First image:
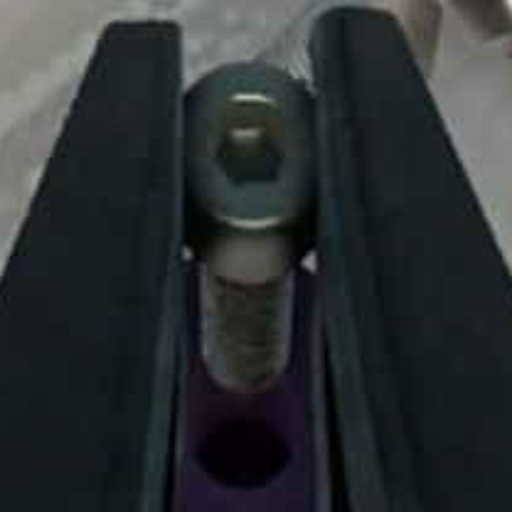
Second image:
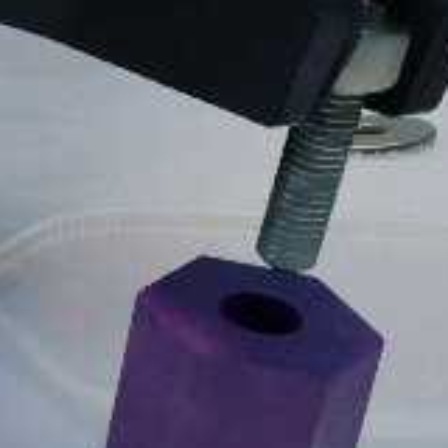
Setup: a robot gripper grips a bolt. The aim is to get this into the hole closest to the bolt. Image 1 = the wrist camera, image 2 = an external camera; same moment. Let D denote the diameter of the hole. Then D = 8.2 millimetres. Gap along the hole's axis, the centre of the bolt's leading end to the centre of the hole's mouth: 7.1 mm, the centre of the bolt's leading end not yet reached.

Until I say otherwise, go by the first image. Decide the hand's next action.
Swing the bolt's rear end 5° toward the viewer, pivoting on its leading end. Move the bolt 2 mm toward the viewer. Then guide it straight in.
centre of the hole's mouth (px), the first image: [241, 414]
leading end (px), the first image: [245, 346]
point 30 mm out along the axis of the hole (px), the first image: [237, 248]
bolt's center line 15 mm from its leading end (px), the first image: [247, 239]
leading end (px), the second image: [284, 259]
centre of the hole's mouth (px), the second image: [260, 313]
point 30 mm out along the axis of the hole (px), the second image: [327, 32]
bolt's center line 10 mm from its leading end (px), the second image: [310, 171]
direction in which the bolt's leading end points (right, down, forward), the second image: [-0.14, 0.88, 0.46]
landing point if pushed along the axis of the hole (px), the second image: [269, 323]
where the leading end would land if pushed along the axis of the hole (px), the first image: [245, 381]
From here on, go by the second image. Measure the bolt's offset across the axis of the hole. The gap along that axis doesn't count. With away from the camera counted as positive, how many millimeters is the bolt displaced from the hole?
-2 mm
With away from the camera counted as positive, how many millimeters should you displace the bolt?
2 mm
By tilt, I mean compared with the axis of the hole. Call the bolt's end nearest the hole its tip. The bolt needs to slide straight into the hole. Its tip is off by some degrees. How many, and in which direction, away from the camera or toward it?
4 degrees, away from the camera.
